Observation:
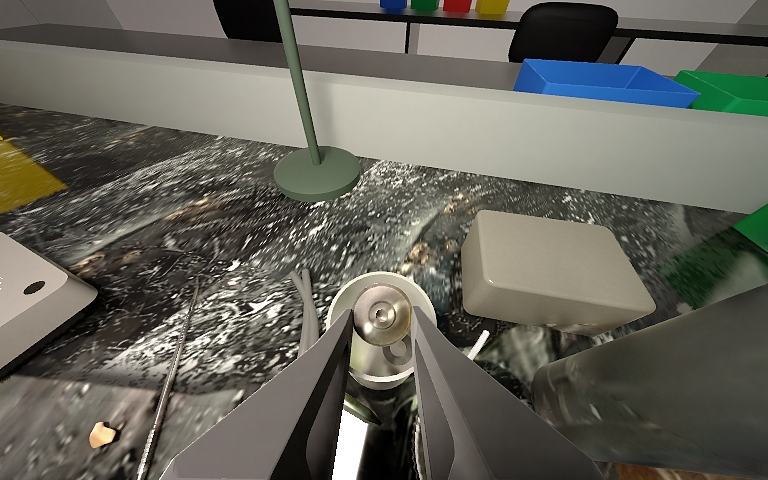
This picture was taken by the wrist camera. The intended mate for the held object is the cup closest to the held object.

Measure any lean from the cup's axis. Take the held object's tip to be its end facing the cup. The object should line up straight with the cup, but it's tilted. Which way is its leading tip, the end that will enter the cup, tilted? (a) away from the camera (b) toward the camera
a
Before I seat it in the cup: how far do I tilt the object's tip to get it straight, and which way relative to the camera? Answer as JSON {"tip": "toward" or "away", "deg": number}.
{"tip": "toward", "deg": 33}
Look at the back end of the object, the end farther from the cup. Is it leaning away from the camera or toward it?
Toward it
